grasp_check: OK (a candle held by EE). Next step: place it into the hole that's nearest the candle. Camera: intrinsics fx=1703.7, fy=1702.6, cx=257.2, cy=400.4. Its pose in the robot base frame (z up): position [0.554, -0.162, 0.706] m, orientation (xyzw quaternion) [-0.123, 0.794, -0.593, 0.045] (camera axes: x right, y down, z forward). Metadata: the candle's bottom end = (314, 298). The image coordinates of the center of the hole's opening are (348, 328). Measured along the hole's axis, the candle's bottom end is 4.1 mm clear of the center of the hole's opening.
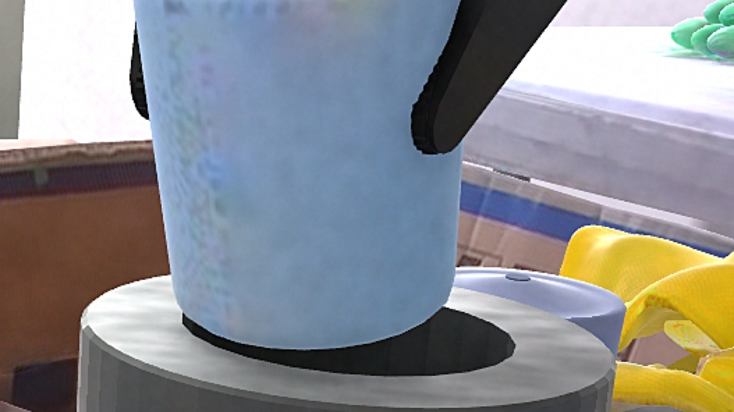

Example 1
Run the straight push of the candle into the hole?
No. Tilt the candle's top 6 degrees right and 9 degrees away from the camera, pivoting on its leading end. Move the candle 0.004 m right and 0.003 m away from the camera. Then slide it straight in.
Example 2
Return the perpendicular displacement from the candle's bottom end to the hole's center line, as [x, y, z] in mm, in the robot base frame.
[-3.8, -3.6, 0.0]
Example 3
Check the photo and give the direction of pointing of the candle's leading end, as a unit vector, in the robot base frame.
[-0.08, -0.17, -0.98]
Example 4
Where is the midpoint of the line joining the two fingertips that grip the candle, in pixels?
(281, 128)
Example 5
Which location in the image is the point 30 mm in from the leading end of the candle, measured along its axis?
(304, 52)
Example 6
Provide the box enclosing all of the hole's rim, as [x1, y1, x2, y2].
[181, 288, 516, 376]
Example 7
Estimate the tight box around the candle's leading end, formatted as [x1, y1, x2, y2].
[177, 249, 452, 354]
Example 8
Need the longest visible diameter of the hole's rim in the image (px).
335 px
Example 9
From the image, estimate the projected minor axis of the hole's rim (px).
83 px
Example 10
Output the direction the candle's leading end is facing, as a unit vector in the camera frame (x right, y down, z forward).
[0.05, 0.90, 0.43]
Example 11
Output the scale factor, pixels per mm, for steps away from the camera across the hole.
2.0
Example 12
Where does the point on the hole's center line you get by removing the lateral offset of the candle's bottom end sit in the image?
(351, 296)
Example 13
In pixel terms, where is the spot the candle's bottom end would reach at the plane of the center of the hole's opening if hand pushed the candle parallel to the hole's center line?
(311, 331)
